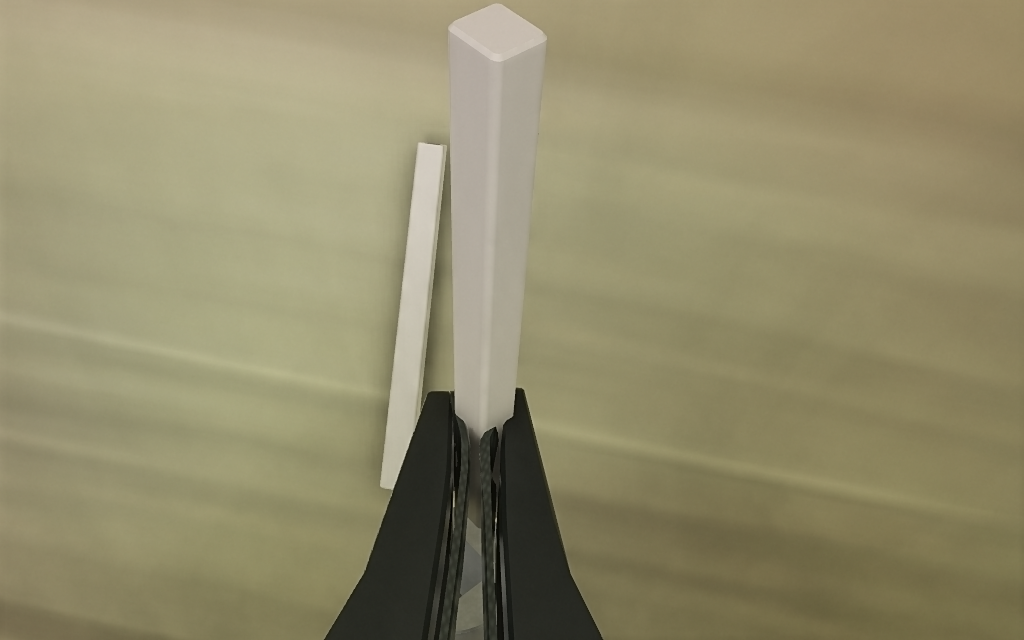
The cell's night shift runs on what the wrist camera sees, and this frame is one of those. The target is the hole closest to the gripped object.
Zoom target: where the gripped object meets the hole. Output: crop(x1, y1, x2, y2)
crop(270, 260, 650, 640)
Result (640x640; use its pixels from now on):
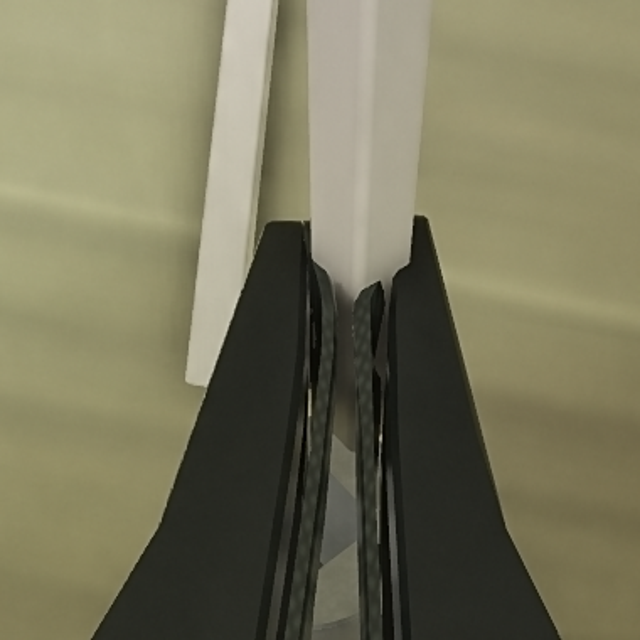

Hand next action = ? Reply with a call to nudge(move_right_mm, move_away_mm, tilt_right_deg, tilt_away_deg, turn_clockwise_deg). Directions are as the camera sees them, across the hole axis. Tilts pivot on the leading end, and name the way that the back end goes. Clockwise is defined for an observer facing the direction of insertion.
nudge(-4.9, 6.2, 0, 3, 0)

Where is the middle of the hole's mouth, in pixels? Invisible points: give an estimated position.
(303, 515)

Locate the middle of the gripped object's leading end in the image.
(354, 417)

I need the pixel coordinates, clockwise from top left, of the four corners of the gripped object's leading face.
(310, 411), (356, 378), (399, 422), (353, 457)

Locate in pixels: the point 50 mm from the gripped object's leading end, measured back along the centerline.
(367, 56)

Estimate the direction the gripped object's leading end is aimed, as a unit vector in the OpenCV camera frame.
[-0.04, 0.66, 0.75]

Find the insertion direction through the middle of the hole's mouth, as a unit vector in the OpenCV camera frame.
[-0.05, 0.70, 0.71]

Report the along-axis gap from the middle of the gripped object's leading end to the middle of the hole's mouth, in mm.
28.8 mm

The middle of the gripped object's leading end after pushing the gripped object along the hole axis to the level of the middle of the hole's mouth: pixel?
(347, 568)
